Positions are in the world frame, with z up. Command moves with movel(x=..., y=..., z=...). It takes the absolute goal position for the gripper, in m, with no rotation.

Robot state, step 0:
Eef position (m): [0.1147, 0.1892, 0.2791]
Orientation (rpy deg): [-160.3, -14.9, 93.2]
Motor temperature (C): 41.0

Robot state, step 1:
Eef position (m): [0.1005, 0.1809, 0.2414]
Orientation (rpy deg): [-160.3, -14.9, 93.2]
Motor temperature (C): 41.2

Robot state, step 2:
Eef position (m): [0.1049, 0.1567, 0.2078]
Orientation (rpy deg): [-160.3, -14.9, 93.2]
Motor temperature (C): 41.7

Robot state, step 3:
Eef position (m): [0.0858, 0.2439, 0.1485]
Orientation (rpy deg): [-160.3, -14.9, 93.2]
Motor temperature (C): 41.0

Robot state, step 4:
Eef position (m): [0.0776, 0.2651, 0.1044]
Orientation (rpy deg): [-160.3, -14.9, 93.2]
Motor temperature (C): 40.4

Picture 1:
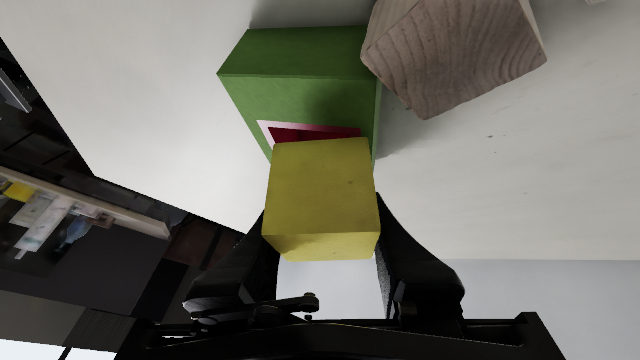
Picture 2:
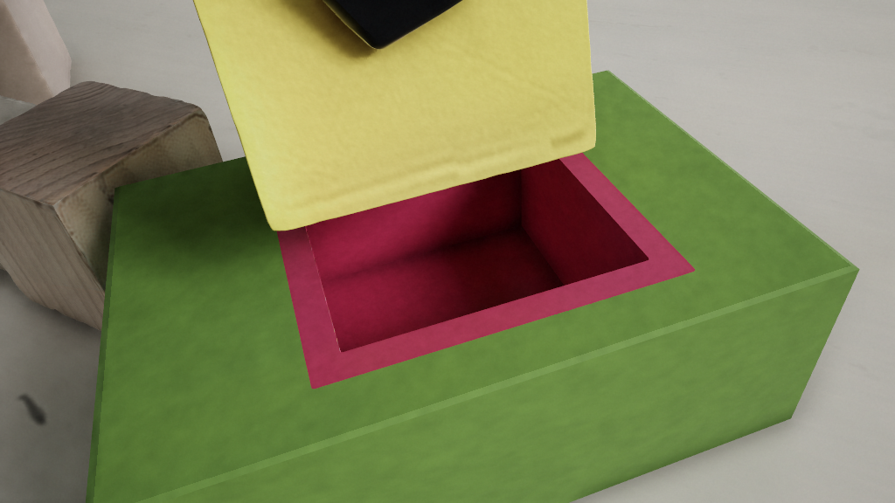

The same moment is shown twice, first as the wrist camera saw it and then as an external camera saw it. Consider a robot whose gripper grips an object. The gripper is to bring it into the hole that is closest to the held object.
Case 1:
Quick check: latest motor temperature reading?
40.4 C
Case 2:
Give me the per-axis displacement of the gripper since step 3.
[-0.0082, 0.0212, -0.0441]
